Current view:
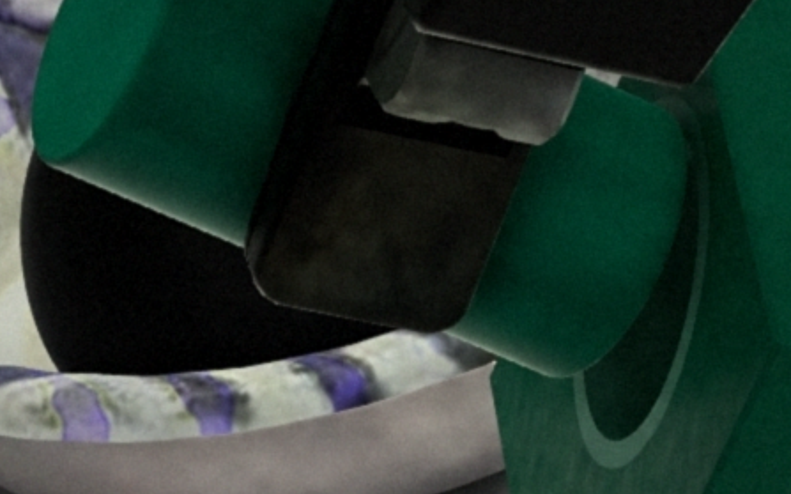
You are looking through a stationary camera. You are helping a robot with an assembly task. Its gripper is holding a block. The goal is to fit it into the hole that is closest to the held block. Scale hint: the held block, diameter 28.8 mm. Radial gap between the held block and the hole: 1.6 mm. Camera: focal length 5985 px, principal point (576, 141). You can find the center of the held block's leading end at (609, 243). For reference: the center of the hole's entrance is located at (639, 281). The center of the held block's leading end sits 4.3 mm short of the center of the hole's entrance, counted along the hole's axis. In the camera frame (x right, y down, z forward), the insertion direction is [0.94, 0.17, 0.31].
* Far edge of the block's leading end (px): (551, 230)
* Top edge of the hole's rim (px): (667, 122)
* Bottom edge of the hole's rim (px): (611, 440)
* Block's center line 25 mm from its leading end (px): (394, 150)
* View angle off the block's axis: 66°
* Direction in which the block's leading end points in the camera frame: [0.84, 0.37, 0.40]
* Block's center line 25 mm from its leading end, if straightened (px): (370, 201)
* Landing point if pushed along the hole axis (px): (649, 251)
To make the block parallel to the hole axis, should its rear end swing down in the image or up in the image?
Down
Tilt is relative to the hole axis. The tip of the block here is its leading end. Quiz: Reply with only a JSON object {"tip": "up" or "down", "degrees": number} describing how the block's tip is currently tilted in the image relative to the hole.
{"tip": "down", "degrees": 12}
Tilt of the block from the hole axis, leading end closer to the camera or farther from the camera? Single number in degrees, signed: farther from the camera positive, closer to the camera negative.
+7
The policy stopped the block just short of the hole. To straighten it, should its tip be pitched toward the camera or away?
Its tip should be pitched toward the camera.
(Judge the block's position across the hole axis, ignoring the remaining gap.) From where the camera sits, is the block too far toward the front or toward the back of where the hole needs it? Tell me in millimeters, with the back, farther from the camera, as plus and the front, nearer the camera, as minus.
-1.5 mm
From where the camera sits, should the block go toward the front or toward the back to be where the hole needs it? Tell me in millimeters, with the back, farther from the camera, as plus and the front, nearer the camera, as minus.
+1.5 mm
